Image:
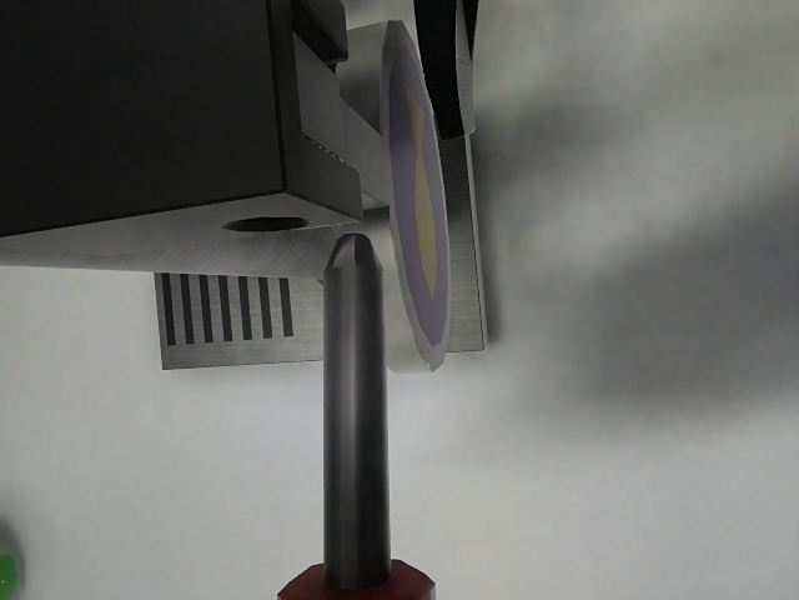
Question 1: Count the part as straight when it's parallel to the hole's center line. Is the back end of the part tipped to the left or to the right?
left

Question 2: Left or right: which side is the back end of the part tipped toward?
Left

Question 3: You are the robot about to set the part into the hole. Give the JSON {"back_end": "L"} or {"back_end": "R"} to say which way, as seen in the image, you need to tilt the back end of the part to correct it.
{"back_end": "R"}

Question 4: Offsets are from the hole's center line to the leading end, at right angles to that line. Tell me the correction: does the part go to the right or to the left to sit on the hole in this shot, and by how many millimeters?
To the left, 9.0 millimeters

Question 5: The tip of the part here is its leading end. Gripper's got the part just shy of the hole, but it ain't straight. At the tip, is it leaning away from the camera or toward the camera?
Away

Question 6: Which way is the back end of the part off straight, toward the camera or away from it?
Toward the camera, by 9°.

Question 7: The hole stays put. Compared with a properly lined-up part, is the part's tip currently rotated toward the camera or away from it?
The tip is rotated 9° away from the camera.

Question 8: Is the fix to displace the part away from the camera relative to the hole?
Yes

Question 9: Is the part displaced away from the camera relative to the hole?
No
